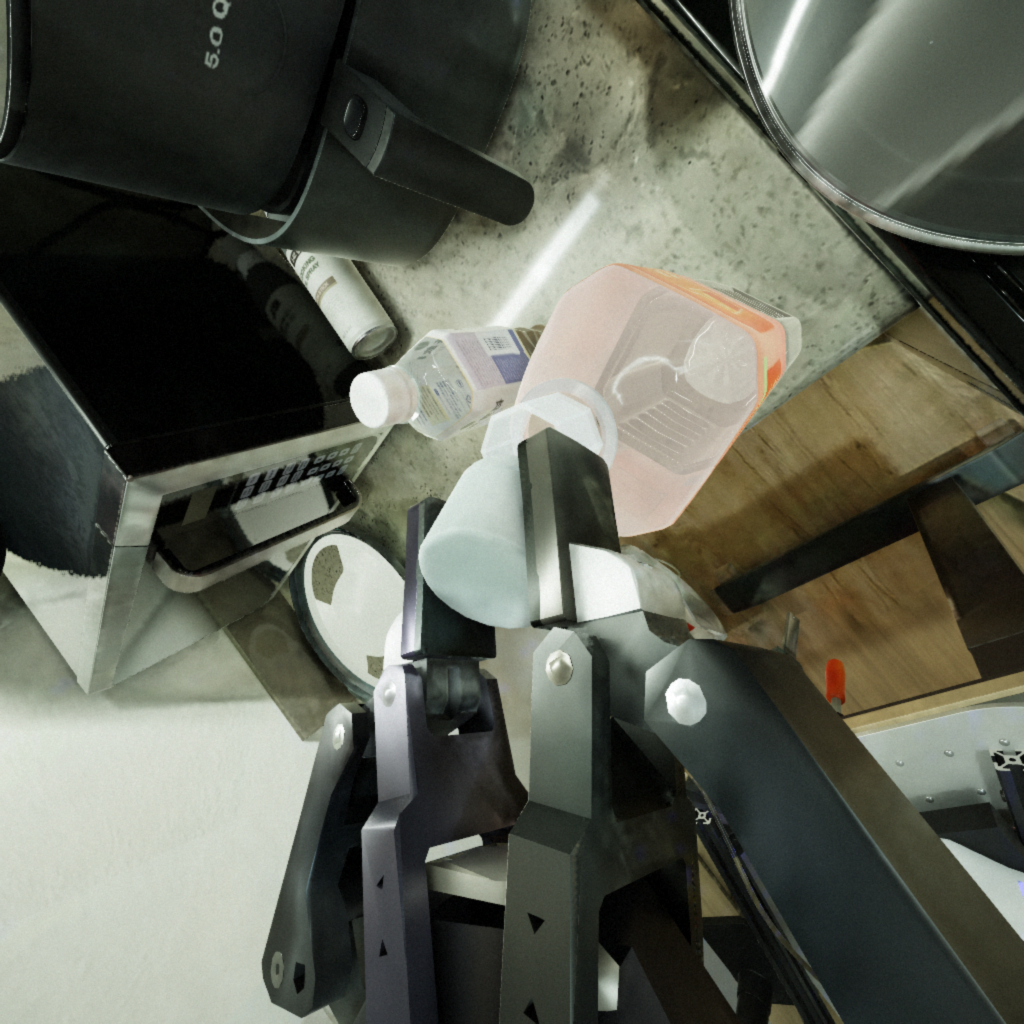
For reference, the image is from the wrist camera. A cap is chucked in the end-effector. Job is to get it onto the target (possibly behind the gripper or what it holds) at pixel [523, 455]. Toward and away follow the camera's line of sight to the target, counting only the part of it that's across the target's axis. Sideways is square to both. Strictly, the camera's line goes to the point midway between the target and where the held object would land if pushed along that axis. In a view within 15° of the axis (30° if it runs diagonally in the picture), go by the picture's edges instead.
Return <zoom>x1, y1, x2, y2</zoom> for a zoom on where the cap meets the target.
<zoom>340, 360, 650, 670</zoom>
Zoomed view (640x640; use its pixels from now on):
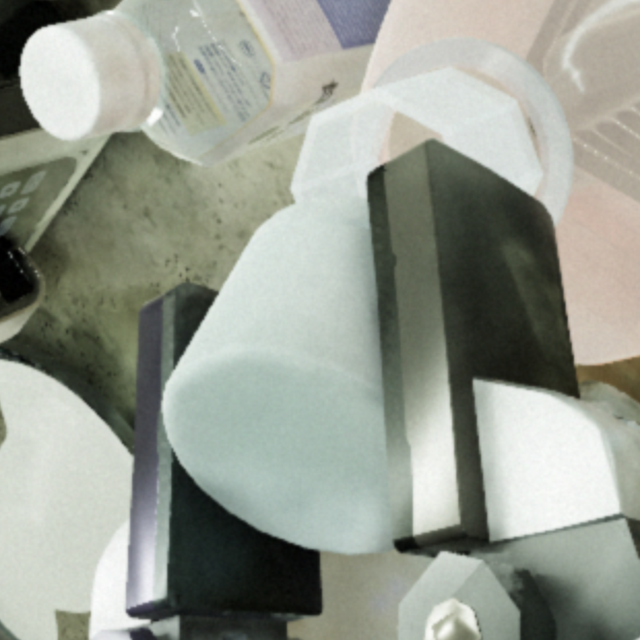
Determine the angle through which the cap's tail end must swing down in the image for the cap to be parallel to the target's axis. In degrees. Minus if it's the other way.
-23
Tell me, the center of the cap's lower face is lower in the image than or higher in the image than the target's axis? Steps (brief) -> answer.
Leading end at [370, 310], target at [379, 197]
Gap along the axis ≈ 11.6 mm
Pushed straight on, it lands at [418, 278]
Its miss has a component of 90.2 px down in the image
Scale that way ≈ 8.18 px/mm
Offset = 90.2 / 8.18 = 11.0 mm
Answer: Lower
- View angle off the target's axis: 34°
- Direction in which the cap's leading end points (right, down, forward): [0.30, -0.65, 0.70]
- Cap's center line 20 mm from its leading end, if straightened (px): [267, 377]
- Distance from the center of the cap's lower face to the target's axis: 11.1 mm
